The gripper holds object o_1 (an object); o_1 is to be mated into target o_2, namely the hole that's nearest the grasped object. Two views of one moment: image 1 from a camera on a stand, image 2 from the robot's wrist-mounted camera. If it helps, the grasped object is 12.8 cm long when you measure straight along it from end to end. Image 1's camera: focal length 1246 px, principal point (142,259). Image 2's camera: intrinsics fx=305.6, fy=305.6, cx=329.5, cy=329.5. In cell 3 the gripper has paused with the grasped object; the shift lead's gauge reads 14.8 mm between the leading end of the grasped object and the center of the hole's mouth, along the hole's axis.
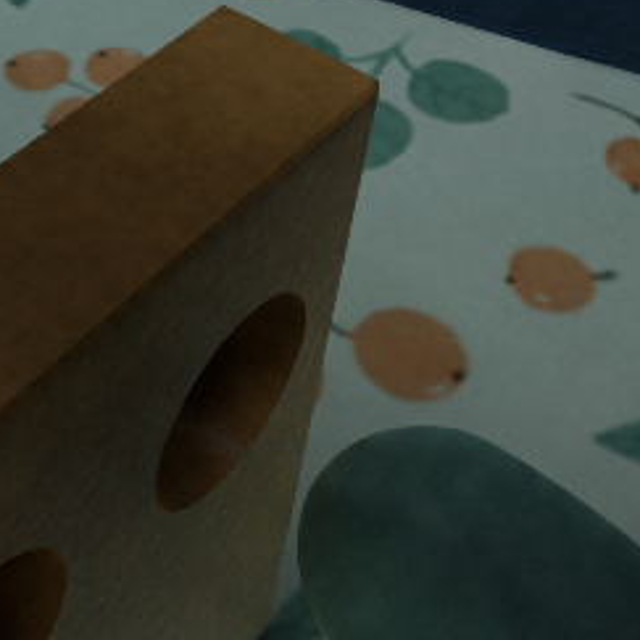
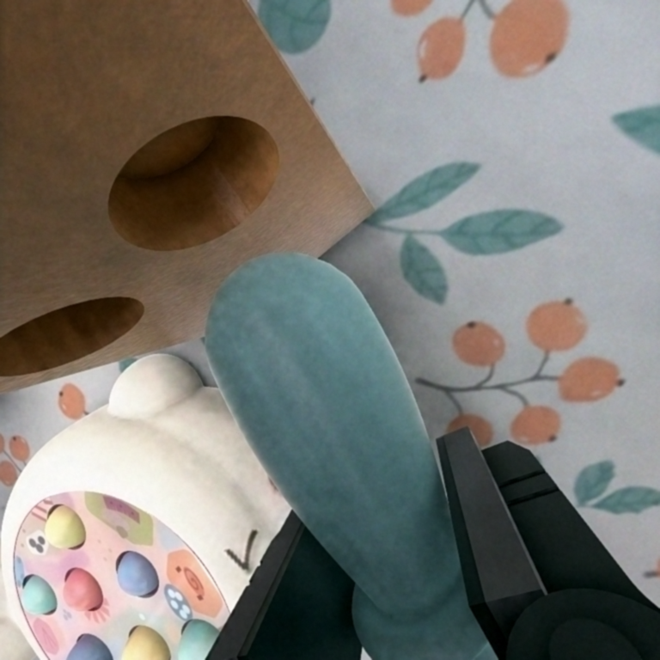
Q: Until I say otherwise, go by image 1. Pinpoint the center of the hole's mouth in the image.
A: (233,404)
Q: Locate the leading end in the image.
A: (323,479)
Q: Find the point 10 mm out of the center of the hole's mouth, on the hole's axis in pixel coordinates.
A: (297,445)
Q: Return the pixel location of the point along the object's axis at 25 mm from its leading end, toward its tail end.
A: (492,605)
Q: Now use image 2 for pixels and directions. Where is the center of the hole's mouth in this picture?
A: (206,196)
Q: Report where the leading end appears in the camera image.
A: (254,263)
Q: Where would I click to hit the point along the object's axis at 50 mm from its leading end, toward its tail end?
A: (378,499)
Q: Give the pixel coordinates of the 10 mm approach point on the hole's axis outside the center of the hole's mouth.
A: (236,239)
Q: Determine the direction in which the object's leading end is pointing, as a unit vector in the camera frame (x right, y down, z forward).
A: [-0.47, -0.88, 0.04]
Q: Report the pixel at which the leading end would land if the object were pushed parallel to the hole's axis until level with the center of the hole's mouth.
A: (210,201)
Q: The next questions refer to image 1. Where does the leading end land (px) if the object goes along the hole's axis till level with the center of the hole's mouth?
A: (229,416)
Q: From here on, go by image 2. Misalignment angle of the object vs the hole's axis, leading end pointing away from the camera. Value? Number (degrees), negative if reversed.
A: 1
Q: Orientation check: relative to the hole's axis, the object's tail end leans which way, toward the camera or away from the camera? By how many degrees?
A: toward, 1°
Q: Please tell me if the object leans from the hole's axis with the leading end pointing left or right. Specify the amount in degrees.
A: right, 7°
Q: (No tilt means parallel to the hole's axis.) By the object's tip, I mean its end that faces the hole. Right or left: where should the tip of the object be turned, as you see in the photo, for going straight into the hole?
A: left
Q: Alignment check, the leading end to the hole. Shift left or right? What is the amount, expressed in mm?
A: left, 0.1 mm
